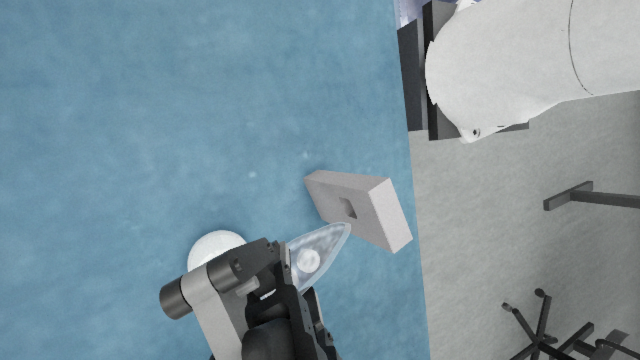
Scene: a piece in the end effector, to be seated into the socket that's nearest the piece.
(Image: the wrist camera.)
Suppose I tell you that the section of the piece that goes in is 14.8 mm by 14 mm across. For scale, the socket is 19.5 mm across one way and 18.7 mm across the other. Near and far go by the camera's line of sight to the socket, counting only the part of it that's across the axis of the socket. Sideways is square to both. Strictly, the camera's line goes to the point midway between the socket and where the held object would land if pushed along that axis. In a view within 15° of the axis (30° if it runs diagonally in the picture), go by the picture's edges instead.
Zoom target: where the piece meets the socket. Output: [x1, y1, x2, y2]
[260, 140, 390, 270]
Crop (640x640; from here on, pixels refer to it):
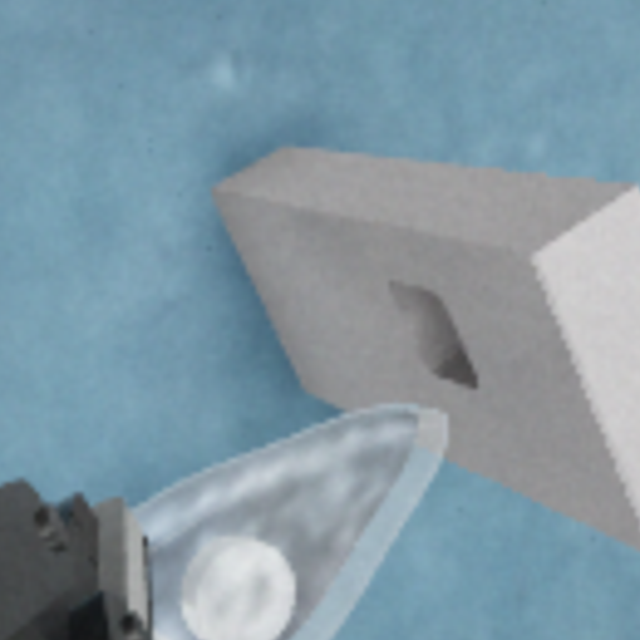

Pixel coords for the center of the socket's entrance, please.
(432, 334)

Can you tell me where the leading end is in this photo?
(428, 413)

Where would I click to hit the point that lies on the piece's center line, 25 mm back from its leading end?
(317, 506)

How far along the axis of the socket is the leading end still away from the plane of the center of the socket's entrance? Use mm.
10.1 mm

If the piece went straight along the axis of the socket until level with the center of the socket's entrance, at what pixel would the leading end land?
(475, 380)

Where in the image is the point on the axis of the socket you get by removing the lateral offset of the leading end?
(386, 365)

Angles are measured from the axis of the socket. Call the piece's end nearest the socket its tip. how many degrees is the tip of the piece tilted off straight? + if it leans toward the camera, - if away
-5°

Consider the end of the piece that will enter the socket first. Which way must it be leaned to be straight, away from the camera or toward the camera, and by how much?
Toward the camera, 5°

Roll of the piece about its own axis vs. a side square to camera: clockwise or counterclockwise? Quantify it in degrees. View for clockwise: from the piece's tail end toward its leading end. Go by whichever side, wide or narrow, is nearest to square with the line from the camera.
26 deg clockwise

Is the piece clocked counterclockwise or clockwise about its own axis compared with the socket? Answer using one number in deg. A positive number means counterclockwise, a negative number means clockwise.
+4

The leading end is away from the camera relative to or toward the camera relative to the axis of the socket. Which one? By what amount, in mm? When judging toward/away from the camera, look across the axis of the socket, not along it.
Hard to tell from this view: somewhere between 9.0 mm toward and 1.0 mm away. I'd look again from closer, or from another side.

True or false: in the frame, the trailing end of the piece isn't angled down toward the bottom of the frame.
False

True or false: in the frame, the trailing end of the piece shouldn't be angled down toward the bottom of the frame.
True
